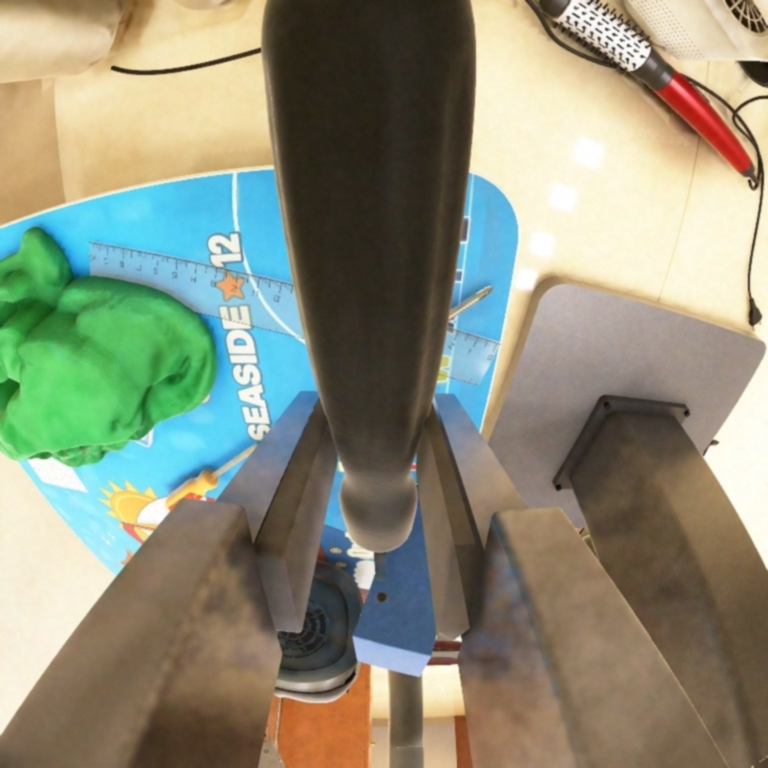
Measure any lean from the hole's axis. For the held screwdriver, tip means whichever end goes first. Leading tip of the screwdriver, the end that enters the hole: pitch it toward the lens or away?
Toward the lens

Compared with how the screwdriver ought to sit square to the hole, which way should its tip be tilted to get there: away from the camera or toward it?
Toward it

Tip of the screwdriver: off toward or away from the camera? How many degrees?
Away, 12°

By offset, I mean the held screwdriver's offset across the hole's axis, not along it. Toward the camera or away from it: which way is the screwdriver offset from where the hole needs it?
Toward
